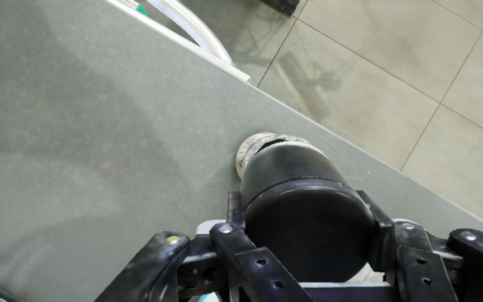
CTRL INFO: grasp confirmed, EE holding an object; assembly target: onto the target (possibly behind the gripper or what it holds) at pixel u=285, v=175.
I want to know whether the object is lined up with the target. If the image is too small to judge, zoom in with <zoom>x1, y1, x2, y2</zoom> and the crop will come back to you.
<zoom>170, 70, 370, 270</zoom>
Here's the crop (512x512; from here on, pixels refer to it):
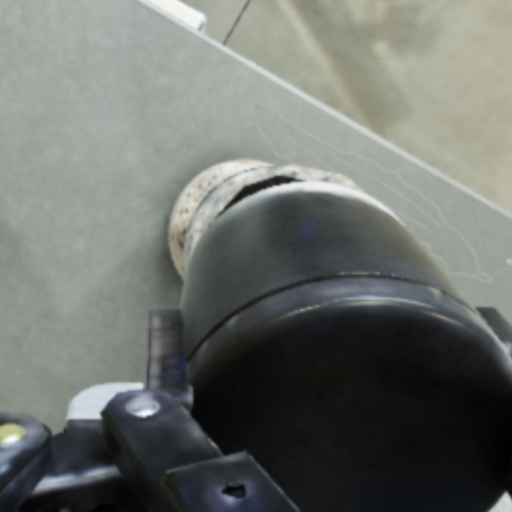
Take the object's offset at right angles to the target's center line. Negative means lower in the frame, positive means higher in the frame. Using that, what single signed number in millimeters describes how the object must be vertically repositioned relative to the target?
+2 mm
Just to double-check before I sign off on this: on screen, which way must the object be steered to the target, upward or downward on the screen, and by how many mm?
Upward, 2 mm
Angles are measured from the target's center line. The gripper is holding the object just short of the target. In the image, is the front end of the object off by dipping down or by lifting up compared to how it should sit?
up
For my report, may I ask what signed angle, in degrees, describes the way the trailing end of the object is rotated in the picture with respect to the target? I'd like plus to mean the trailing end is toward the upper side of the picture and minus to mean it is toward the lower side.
-26°
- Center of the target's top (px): (297, 269)
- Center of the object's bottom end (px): (300, 285)
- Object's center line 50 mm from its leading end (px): (344, 448)
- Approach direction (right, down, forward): [-0.01, -0.02, 1.00]
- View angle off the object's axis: 33°
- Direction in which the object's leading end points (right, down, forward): [-0.02, -0.45, 0.89]
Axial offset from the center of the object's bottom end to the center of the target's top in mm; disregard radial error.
Hard to tell from nearly end-on: roughly 5 to 26 mm. A side view would settle it.
